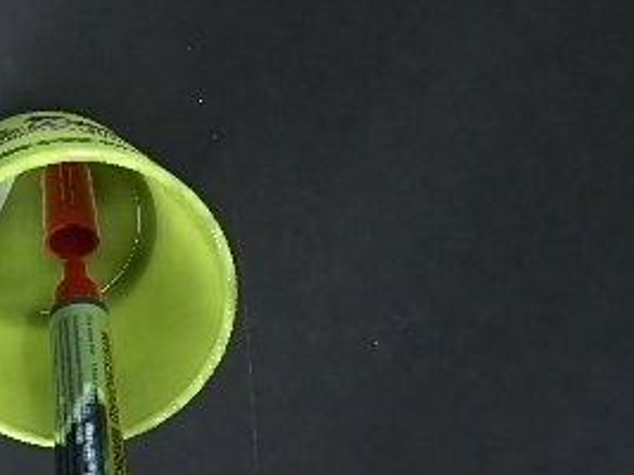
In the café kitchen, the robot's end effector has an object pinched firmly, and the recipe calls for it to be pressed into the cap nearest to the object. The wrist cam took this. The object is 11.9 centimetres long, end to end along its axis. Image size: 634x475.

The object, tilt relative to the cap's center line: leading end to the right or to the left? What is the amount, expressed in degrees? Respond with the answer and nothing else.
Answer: 1 deg left

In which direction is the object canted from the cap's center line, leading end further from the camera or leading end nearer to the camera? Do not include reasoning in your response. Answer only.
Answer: Further

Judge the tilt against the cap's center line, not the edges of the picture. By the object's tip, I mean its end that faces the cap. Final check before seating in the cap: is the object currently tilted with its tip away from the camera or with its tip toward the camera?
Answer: It is tilted with its tip 6° away from the camera.

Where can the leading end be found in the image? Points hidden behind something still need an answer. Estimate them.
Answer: (73, 254)

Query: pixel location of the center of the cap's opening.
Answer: (72, 242)

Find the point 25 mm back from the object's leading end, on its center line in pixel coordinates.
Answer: (78, 310)

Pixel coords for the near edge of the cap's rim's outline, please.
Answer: (71, 226)

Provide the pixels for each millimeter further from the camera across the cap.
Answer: 2.1

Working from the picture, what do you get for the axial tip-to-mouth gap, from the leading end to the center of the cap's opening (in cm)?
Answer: 0.68

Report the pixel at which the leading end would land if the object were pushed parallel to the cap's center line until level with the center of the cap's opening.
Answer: (71, 238)

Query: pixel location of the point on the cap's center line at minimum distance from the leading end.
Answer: (73, 257)
